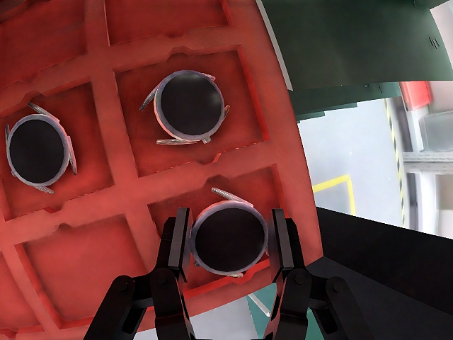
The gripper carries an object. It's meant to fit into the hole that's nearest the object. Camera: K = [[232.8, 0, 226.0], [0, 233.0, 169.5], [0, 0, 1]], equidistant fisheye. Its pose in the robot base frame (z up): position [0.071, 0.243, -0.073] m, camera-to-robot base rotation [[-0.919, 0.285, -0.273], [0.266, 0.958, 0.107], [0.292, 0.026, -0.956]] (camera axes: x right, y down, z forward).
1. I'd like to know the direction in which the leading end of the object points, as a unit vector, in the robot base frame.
[-0.13, -0.06, -0.99]

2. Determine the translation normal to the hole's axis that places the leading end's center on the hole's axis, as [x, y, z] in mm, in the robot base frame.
[-5.0, 5.7, 0.0]

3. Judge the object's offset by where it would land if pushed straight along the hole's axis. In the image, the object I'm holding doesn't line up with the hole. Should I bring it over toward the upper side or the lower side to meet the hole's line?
lower

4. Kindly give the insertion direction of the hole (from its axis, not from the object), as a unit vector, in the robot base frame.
[0.00, 0.00, -1.00]

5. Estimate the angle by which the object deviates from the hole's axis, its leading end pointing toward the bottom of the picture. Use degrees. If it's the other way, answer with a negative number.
-5

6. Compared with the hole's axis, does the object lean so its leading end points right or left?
right

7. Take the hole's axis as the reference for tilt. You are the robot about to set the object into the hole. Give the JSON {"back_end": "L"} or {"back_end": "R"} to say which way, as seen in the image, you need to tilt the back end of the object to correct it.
{"back_end": "R"}

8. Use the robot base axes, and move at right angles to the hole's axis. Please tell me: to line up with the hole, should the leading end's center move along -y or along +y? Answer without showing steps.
+y
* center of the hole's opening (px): [230, 233]
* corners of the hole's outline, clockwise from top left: [144, 197], [275, 156], [297, 257], [186, 304]
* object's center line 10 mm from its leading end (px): [230, 241]
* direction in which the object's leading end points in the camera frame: [-0.18, -0.12, 0.98]
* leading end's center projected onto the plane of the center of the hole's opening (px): [221, 228]
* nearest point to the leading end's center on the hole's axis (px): [237, 240]
